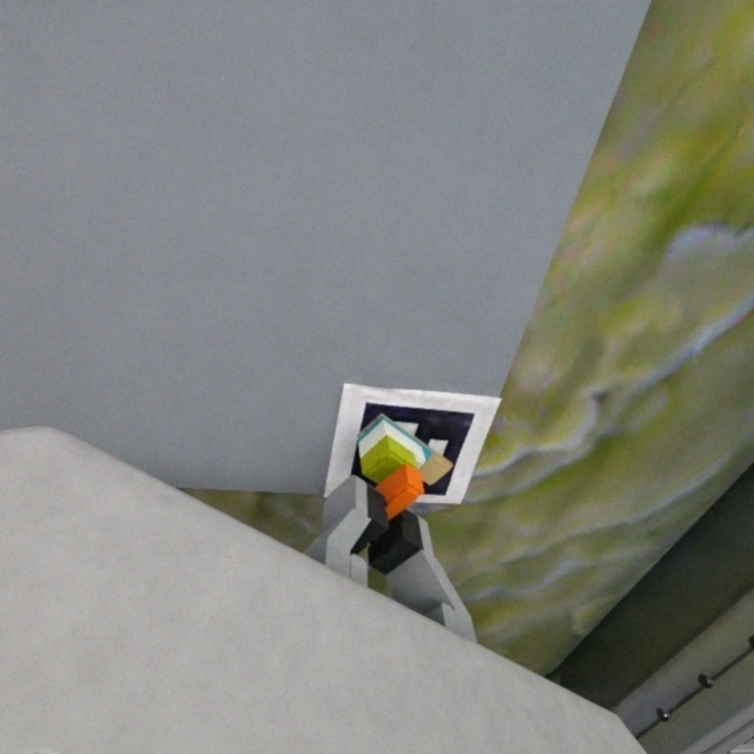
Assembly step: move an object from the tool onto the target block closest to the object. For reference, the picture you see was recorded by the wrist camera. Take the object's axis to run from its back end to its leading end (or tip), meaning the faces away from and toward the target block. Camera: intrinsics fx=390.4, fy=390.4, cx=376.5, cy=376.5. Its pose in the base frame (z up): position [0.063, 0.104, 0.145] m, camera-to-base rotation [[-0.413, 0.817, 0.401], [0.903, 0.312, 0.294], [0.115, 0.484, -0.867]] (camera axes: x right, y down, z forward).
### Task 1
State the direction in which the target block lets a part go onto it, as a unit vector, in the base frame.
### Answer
[0.00, 0.00, -1.00]

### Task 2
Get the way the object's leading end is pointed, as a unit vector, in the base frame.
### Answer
[-0.06, 0.08, -0.99]

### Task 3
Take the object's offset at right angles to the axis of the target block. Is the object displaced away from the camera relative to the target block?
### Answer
Yes

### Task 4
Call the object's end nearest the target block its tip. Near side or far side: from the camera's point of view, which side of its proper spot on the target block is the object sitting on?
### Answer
Far side

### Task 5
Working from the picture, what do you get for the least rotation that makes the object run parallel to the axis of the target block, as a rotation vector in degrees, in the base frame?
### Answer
[-5, -4, 0]

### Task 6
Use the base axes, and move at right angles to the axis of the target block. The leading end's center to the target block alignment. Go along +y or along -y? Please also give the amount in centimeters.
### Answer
+y, 0.2 cm

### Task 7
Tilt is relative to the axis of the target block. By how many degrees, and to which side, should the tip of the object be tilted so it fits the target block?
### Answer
6° to the left
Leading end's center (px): (384, 491)
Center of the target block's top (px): (391, 474)
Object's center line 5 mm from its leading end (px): (384, 501)
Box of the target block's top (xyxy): [366, 455, 415, 492]
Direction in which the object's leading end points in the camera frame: [-0.02, -0.51, 0.86]
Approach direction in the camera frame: [-0.12, -0.48, 0.87]
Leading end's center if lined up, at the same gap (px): (393, 485)
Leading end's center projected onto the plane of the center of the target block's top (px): (382, 480)
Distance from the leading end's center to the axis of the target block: 0.4 cm
